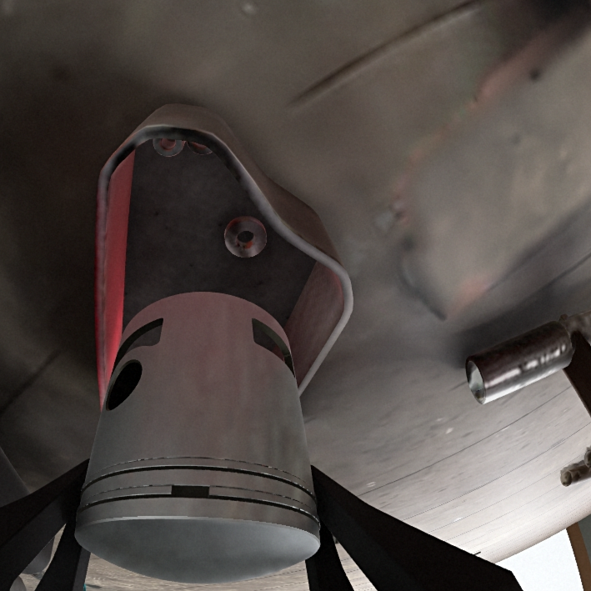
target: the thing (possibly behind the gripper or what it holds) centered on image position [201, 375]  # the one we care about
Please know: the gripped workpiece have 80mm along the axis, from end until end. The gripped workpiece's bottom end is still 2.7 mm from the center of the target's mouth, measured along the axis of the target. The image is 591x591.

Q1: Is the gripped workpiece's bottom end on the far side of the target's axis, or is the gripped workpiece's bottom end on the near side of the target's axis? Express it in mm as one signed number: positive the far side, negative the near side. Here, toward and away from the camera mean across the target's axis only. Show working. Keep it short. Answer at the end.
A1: Leading end at [204, 362], target at [201, 375]
Gap along the axis ≈ 2.7 mm
Pushed straight in, it lands at [204, 357]
Its miss has a component of 18.3 px to the near side
Scale that way ≈ 1.69 px/mm
Offset = 18.3 / 1.69 = 10.8 mm
=> -10.8
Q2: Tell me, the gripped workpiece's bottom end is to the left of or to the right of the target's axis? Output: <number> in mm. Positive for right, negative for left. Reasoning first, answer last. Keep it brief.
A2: Leading end at [204, 362], target at [201, 375]
Gap along the axis ≈ 2.7 mm
Pushed straight in, it lands at [204, 357]
Its miss has a component of 2.9 px right
Scale that way ≈ 2.48 px/mm
Offset = 2.9 / 2.48 = 1.2 mm
=> 1.2
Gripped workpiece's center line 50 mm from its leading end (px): [199, 481]
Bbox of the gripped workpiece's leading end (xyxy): [119, 291, 289, 412]
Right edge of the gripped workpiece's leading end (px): [288, 365]
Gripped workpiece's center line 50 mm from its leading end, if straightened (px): [201, 482]
